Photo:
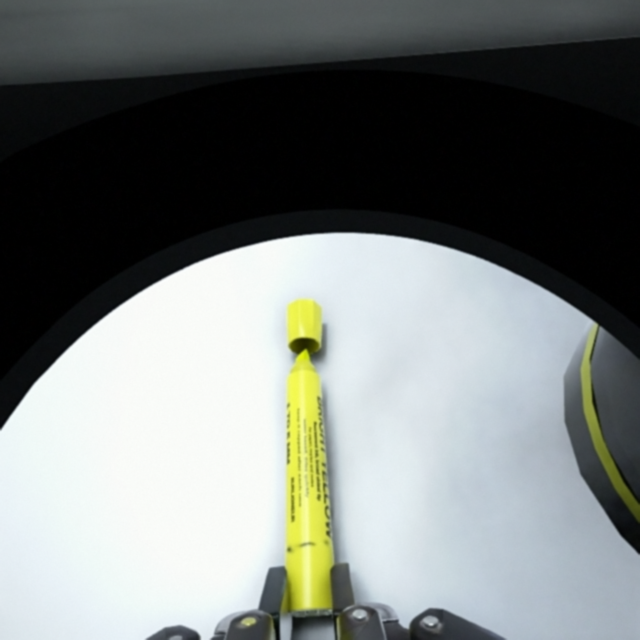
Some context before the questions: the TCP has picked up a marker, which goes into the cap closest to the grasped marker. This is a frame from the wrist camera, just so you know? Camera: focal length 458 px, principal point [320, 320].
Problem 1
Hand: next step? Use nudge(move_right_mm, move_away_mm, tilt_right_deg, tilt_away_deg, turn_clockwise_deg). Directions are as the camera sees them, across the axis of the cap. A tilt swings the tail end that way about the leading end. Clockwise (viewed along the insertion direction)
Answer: nudge(0.5, -0.3, -1, 1, 0)
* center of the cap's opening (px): [304, 346]
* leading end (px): [303, 350]
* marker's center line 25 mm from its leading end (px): [304, 396]
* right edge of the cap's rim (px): [319, 345]
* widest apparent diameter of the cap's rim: 29 px
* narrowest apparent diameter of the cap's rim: 17 px
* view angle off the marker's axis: 55 degrees
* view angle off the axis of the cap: 56 degrees
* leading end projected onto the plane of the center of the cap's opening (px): [303, 346]
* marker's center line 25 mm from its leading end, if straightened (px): [303, 396]
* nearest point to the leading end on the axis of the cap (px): [304, 350]
